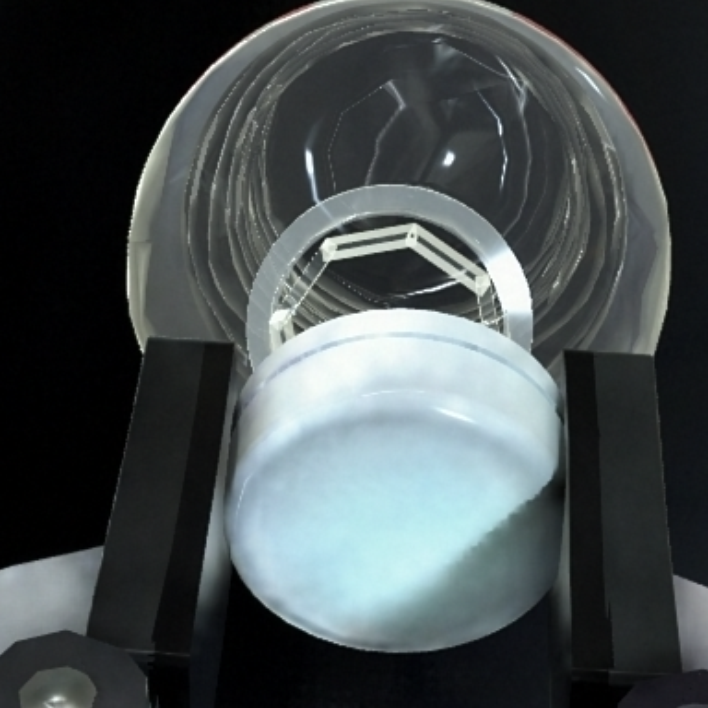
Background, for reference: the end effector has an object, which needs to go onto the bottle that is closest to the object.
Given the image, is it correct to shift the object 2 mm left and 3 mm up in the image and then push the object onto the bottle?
Not yet. Swing the object's back end 26° up in the image, pivoting on its leading end. Then make that move, and slide it straight on.
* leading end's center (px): x=400, y=442
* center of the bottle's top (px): x=387, y=350
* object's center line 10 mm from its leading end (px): x=394, y=523
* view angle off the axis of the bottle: 11°
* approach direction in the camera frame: [0.07, -0.17, 0.98]
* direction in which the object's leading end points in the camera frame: [0.08, -0.58, 0.81]
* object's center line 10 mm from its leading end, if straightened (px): x=395, y=472
